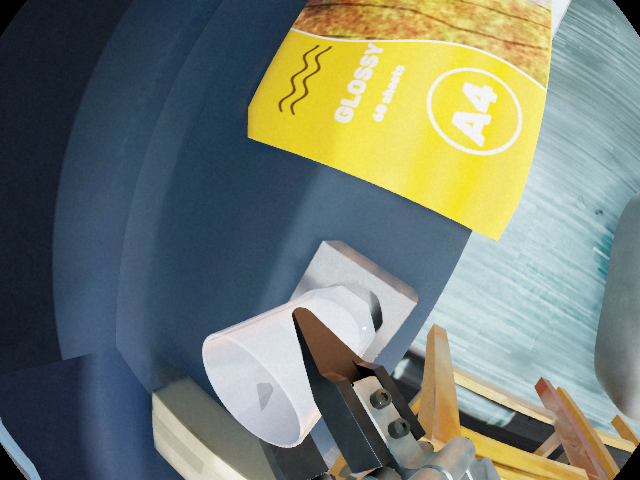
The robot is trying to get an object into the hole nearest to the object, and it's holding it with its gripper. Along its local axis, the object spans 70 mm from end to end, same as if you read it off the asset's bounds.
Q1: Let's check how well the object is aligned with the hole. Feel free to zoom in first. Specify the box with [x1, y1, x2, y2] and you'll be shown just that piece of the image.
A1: [170, 210, 420, 460]
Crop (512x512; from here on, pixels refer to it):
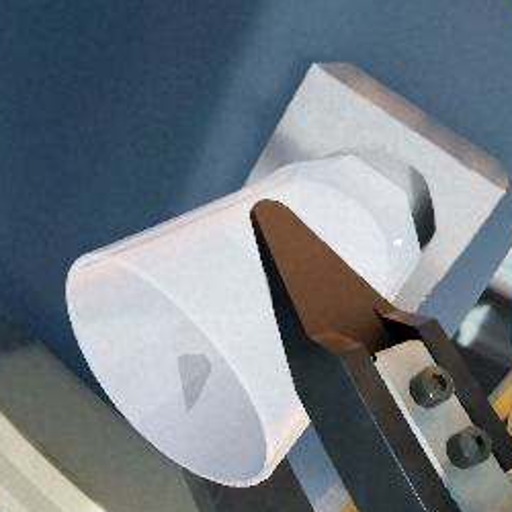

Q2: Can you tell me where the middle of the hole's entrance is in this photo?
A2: (365, 214)

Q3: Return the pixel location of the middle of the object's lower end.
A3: (349, 225)

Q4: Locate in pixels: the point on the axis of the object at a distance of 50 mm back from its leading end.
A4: (226, 327)

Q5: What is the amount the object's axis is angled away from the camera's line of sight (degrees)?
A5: 40°

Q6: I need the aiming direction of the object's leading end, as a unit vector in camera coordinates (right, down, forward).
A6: [0.54, -0.18, 0.82]

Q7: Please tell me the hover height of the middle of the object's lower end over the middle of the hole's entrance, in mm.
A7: 30.1 mm

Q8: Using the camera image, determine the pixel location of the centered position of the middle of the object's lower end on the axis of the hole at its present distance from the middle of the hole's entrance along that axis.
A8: (331, 244)

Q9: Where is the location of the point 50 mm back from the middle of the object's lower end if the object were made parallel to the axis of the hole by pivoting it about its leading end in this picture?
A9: (257, 300)

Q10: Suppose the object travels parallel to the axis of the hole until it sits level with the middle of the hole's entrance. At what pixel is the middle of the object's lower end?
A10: (380, 197)

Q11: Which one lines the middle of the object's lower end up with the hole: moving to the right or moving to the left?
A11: Left

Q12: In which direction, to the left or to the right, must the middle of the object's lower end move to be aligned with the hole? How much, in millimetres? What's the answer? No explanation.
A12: Left, 4.9 mm

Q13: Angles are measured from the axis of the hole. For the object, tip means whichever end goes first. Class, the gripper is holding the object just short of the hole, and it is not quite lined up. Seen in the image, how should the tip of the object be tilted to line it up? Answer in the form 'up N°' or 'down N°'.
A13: down 10°

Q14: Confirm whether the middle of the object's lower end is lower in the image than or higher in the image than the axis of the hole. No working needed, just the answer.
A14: Higher

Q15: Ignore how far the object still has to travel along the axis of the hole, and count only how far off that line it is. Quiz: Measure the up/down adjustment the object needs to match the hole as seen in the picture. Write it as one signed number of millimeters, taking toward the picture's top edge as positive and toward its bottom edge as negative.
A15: -6.0 mm
